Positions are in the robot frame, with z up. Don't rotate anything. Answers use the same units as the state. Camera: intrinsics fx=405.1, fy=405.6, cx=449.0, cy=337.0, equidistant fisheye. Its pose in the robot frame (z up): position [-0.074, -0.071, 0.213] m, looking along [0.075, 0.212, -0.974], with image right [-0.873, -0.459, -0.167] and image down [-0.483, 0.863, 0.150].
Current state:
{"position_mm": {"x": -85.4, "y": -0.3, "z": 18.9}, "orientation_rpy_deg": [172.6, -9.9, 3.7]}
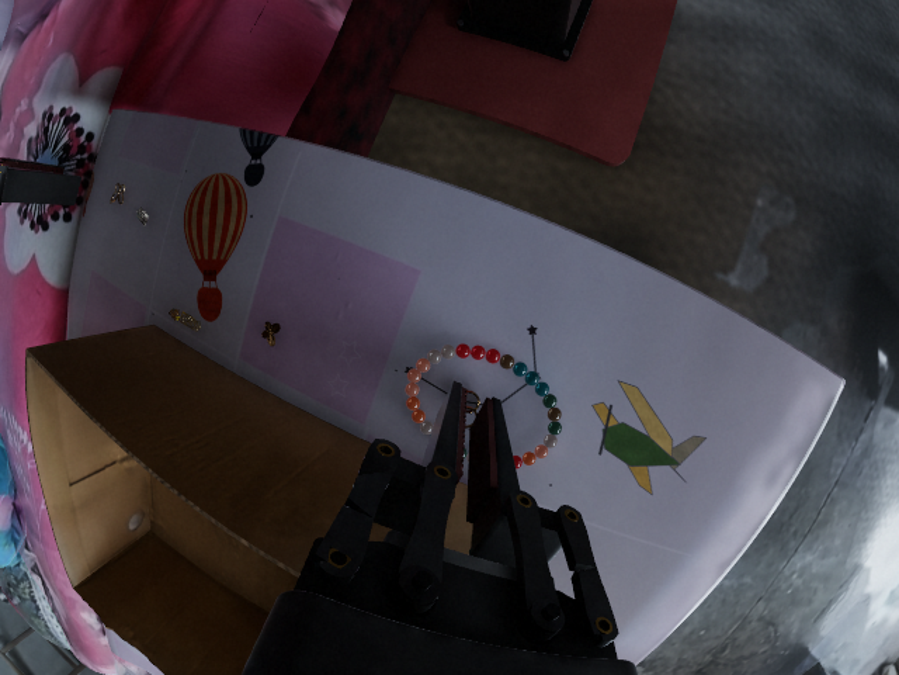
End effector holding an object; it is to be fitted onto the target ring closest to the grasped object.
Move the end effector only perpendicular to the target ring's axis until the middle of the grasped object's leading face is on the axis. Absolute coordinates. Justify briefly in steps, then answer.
Now at {"x": -85.4, "y": -0.3, "z": 18.9}
Move by {"x": 1.4, "y": -3.1, "z": 0.0}
x: -85.4 + 1.4 = -84.0
y: -0.3 - 3.1 = -3.4
z: 18.9 + 0.0 = 18.9
=> {"x": -84.0, "y": -3.4, "z": 18.9}
